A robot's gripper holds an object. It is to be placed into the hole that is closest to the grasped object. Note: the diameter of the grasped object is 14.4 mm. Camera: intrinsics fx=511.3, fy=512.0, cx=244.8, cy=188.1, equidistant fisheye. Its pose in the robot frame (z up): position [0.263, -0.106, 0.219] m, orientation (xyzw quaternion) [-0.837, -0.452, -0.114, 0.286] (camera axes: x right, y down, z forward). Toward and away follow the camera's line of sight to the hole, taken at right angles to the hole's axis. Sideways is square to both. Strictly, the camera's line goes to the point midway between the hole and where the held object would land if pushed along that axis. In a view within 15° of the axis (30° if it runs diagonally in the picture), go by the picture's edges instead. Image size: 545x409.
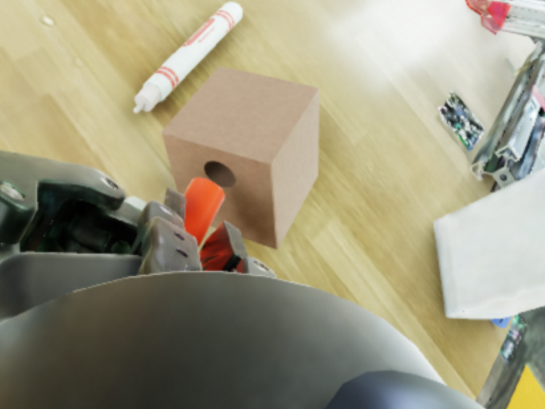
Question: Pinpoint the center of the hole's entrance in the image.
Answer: (219, 174)

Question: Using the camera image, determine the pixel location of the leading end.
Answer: (208, 188)

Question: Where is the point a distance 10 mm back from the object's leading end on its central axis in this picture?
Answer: (197, 209)

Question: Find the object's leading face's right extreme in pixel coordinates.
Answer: (224, 198)

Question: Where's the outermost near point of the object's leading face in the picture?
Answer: (213, 181)

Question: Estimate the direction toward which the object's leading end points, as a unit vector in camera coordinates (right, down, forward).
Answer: [0.40, -0.79, 0.47]

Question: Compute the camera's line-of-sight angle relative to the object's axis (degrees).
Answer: 63.7

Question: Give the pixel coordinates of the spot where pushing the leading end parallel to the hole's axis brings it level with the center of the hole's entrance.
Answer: (225, 163)

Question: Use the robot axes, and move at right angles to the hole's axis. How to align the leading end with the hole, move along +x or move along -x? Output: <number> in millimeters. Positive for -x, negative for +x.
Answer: -1

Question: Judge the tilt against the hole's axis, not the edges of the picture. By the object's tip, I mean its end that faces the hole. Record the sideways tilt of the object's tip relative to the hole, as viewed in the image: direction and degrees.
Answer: Left, 6.1°

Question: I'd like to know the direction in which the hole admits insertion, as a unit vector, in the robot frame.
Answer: [-0.35, 0.94, 0.00]

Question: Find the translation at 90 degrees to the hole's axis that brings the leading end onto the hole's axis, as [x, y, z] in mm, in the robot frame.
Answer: [1.3, 0.5, -8.6]

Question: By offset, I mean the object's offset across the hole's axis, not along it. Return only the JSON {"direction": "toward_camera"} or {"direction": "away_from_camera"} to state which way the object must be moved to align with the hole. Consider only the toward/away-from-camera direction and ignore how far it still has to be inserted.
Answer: {"direction": "away_from_camera"}

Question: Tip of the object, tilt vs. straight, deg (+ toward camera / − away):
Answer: 5.8°

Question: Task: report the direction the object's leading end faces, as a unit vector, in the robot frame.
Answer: [-0.45, 0.89, 0.09]

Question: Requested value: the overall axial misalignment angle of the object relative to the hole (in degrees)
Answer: 8.5
